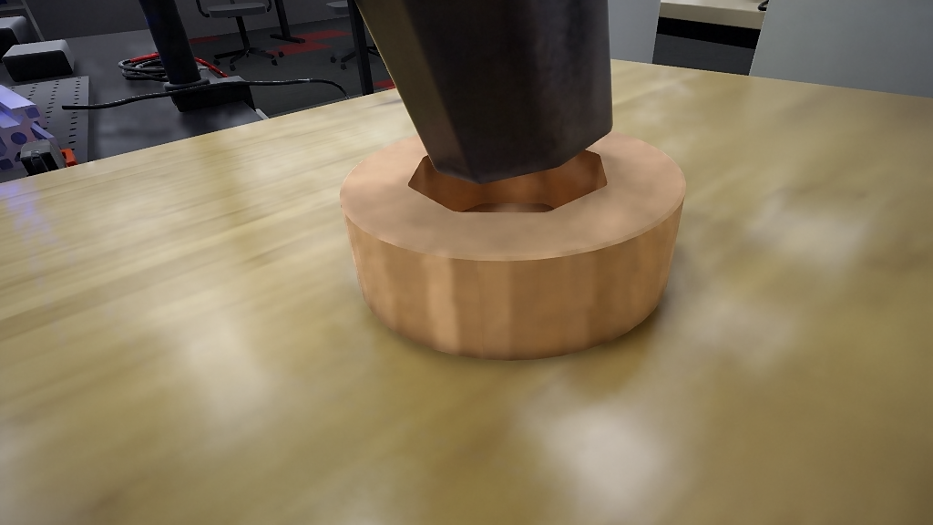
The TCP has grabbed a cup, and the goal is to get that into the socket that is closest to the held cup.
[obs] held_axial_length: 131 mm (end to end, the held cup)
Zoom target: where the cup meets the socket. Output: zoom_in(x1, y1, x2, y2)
zoom_in(400, 0, 770, 370)
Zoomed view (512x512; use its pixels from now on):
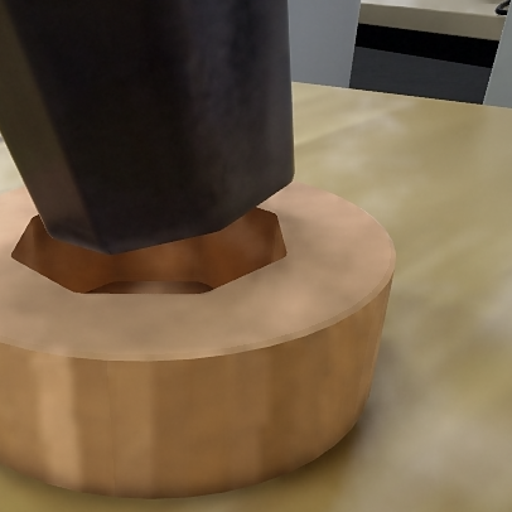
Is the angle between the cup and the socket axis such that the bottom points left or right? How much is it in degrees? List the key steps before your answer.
Bottom at (168, 193)
30 mm back along its center line: (131, 44)
If it were straight, that would be at (168, 36)
The difference has a component of 37.3 px left
At about 5.4 px/mm, that's 37.3 / 5.4 = 6.9 mm
Its upper end leans asin(6.9 / 30) = 13° that way, so its bottom points right
Answer: 13° right
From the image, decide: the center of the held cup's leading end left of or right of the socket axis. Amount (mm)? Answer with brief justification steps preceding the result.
Bottom at (168, 193), socket at (148, 234)
Gap along the axis ≈ 7.8 mm
Pushed straight in, it lands at (168, 228)
Its miss has a component of 20.5 px right
Scale that way ≈ 4.66 px/mm
Offset = 20.5 / 4.66 = 4.4 mm
Answer: 4.4 mm right
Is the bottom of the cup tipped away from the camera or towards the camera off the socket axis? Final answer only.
Away
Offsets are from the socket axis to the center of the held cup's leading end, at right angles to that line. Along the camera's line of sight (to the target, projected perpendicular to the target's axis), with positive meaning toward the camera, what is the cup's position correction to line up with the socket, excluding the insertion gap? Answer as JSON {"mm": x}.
{"mm": 2.9}
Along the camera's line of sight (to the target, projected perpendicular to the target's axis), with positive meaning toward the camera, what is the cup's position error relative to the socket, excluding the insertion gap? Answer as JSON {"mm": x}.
{"mm": -2.9}
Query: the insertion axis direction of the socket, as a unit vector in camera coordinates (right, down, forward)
[0.06, 0.84, 0.54]
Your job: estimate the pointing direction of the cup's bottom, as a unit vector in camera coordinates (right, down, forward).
[0.29, 0.78, 0.55]
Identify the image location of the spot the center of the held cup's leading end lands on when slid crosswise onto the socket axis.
(147, 198)
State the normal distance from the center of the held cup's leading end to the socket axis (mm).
5.3
